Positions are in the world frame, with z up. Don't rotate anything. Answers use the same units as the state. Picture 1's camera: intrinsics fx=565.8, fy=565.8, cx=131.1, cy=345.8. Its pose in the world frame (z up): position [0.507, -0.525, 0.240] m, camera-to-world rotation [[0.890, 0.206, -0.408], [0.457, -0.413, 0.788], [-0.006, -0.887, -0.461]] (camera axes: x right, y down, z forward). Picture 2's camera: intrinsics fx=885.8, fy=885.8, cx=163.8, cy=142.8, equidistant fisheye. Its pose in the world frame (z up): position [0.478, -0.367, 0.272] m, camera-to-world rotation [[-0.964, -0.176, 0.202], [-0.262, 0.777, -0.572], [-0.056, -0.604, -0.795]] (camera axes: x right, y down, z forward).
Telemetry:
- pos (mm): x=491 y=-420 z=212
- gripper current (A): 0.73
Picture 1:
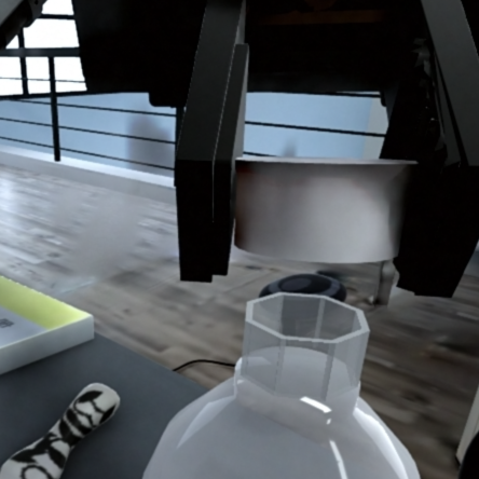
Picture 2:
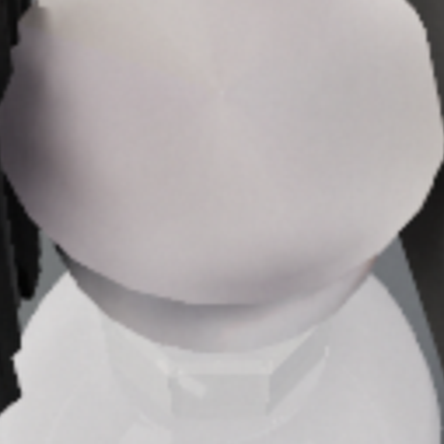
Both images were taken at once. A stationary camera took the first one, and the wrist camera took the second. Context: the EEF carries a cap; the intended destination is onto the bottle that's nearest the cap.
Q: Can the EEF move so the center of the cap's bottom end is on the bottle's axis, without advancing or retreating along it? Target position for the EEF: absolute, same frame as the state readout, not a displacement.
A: x=491 y=-420 z=212

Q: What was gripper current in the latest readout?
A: 0.73 A
